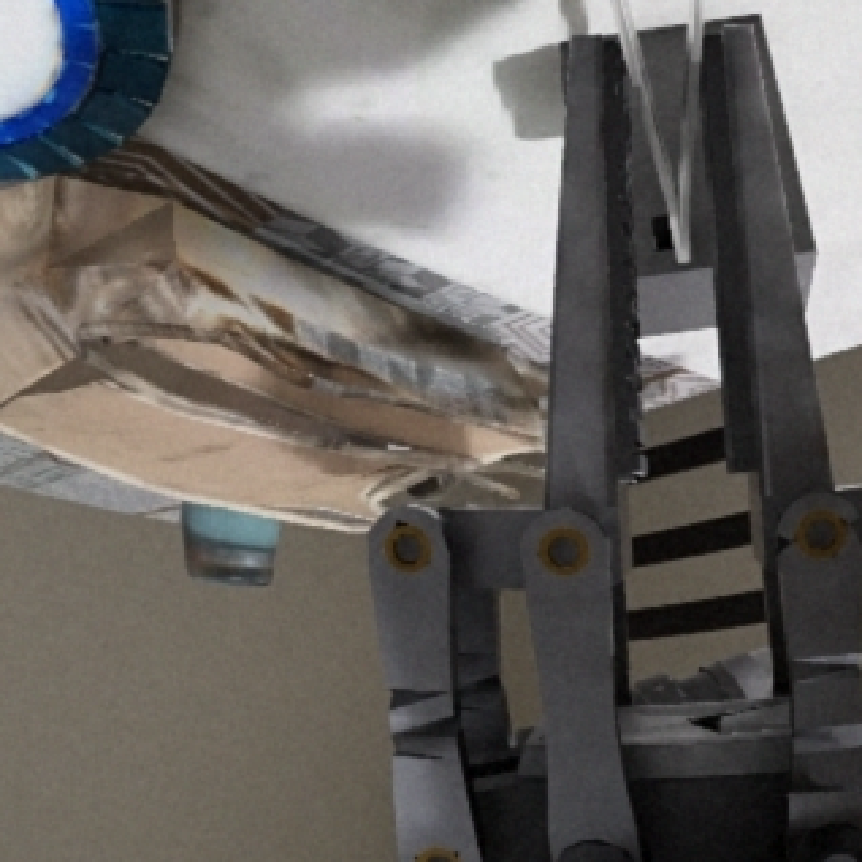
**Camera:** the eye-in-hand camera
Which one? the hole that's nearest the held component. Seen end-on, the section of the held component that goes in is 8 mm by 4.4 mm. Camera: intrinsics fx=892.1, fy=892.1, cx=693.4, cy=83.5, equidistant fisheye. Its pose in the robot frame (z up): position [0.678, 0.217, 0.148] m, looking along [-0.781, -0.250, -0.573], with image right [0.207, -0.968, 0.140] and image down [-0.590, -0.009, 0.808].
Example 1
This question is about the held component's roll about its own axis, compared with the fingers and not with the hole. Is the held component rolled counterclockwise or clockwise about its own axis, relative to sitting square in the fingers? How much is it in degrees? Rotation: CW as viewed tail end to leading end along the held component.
Counterclockwise, 1 deg
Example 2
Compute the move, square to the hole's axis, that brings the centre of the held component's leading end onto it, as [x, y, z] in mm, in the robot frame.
[-0.9, 3.4, -6.4]
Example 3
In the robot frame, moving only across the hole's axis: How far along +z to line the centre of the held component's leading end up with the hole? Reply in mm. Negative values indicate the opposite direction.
-6.4
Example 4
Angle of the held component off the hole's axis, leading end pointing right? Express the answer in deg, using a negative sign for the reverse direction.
-1
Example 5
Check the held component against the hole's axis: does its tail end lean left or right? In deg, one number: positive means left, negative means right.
-1
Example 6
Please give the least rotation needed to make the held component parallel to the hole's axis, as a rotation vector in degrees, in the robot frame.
[0, -1, 1]
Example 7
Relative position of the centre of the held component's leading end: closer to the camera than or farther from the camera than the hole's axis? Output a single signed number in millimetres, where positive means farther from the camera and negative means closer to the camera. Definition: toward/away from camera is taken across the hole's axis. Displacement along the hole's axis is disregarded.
-6.5
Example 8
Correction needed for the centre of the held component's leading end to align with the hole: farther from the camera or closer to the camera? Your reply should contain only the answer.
Farther
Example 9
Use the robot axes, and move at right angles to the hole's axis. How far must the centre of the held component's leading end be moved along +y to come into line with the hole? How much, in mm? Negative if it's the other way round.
+3.4
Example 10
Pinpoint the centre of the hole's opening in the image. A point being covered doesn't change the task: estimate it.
(664, 232)
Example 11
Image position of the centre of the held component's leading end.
(682, 249)
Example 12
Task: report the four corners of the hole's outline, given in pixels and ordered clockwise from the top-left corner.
(650, 216), (673, 213), (678, 248), (655, 252)
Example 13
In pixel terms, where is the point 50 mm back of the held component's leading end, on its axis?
(670, 125)
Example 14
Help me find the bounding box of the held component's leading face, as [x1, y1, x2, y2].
[675, 235, 690, 264]
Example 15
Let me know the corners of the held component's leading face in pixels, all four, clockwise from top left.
(675, 236), (687, 235), (690, 263), (678, 264)
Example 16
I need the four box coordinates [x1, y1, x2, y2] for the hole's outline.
[650, 213, 678, 252]
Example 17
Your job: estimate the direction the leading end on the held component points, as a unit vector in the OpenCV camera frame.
[0.03, 0.58, 0.81]
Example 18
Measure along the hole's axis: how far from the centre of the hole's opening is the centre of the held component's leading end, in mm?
3.3 mm
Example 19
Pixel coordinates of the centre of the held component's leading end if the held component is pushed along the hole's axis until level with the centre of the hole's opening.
(683, 256)
